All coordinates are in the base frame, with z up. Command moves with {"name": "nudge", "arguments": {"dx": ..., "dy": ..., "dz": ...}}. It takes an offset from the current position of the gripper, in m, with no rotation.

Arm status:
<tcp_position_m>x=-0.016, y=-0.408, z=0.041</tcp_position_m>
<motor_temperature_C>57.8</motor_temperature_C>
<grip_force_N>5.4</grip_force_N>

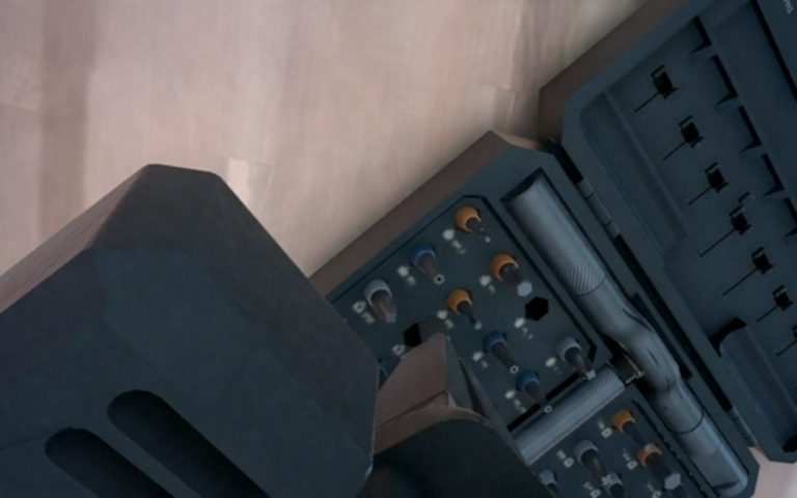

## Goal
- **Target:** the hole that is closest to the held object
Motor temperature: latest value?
57.8 C
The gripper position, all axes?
x=-0.016, y=-0.408, z=0.041
